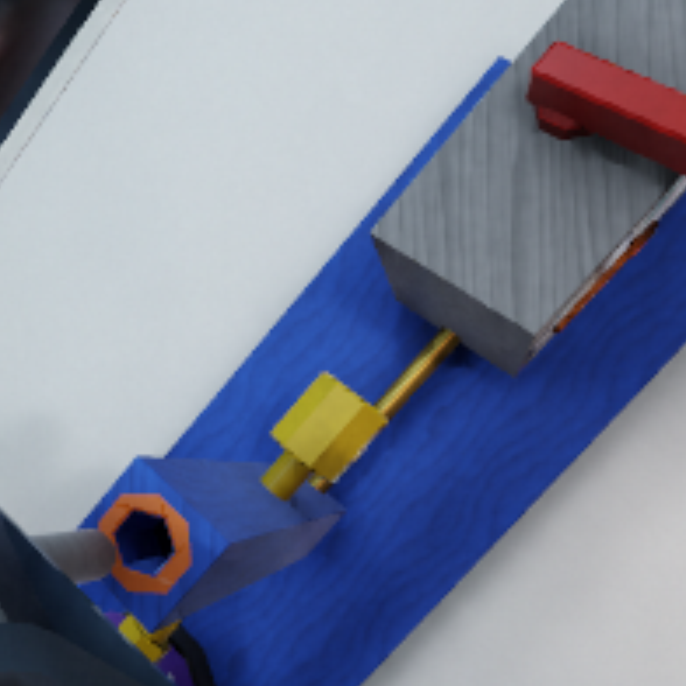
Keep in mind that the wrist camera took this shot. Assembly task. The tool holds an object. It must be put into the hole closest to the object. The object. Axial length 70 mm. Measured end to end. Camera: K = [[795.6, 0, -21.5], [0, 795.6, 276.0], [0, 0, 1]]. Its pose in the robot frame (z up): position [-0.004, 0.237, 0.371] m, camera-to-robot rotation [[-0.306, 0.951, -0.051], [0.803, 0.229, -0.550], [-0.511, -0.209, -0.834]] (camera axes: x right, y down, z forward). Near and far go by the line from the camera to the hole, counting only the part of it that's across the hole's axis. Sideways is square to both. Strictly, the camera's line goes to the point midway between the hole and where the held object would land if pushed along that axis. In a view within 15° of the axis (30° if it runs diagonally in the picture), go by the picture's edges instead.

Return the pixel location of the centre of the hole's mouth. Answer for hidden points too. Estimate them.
(143, 542)
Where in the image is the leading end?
(103, 552)
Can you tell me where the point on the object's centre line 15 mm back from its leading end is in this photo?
(69, 557)
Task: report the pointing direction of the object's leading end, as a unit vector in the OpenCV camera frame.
[0.57, 0.20, 0.79]
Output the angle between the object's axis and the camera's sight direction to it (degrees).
27
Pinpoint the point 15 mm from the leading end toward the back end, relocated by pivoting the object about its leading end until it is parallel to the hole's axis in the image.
(74, 558)
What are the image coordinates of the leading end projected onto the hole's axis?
(133, 544)
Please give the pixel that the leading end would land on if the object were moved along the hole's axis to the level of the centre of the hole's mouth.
(113, 550)
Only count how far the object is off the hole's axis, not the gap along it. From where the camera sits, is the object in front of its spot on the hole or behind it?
behind
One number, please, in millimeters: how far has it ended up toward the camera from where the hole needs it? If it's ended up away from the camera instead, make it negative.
-7.0 mm
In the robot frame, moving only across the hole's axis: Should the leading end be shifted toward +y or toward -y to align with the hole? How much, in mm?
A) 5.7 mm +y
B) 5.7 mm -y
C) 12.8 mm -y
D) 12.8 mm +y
A
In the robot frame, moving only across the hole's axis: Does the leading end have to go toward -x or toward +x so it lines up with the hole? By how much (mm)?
4.1 mm -x
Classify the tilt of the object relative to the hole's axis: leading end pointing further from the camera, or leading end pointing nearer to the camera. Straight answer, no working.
nearer
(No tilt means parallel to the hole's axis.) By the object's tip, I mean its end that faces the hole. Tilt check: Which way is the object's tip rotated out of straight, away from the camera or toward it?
The tip is rotated 4° toward the camera.
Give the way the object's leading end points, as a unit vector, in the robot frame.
[-0.02, 0.07, -1.00]
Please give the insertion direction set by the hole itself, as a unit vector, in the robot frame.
[0.00, 0.00, -1.00]
